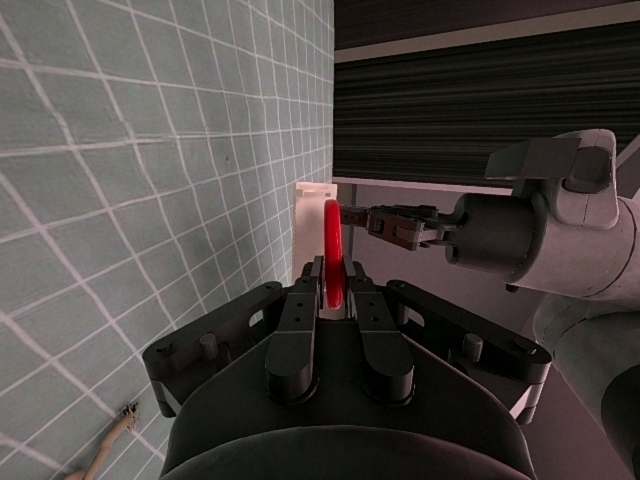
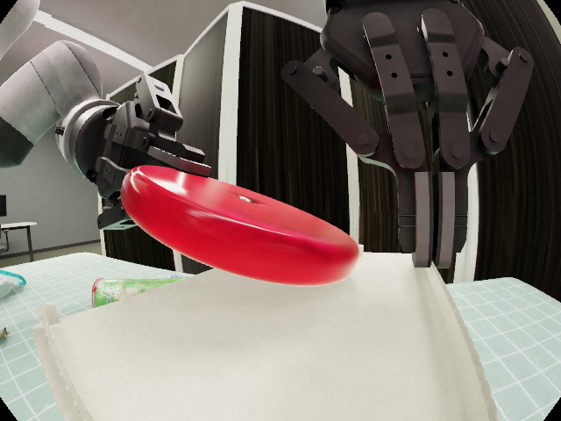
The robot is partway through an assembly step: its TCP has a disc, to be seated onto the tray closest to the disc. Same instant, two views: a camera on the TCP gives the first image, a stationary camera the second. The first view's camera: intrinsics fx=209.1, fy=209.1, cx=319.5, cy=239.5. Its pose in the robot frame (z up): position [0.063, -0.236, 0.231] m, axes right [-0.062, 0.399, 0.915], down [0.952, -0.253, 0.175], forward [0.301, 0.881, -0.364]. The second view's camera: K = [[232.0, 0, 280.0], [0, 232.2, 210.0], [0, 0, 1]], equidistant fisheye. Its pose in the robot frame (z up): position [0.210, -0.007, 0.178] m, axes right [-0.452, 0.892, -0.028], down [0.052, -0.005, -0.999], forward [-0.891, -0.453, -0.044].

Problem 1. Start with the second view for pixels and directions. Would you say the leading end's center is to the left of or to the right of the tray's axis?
left

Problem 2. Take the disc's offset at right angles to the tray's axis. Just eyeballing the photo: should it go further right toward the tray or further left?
It should go further right.

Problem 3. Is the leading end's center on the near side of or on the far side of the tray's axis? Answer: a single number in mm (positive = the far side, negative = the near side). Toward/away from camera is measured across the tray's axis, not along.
24

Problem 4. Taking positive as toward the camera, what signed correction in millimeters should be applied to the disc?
+24 mm

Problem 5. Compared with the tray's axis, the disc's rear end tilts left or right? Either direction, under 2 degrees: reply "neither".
right

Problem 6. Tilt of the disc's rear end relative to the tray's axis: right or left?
right

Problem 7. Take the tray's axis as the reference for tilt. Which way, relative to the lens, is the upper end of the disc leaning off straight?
Toward the lens

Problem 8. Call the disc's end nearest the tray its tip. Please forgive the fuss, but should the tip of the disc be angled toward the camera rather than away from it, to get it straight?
Yes
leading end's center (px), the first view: [325, 253]
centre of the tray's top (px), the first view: [317, 249]
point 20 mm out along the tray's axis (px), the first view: [334, 253]
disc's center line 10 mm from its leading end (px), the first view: [336, 253]
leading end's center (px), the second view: [238, 226]
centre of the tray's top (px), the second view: [297, 295]
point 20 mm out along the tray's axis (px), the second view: [296, 237]
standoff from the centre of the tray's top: 21 mm
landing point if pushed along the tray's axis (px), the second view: [241, 275]
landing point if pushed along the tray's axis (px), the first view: [305, 249]
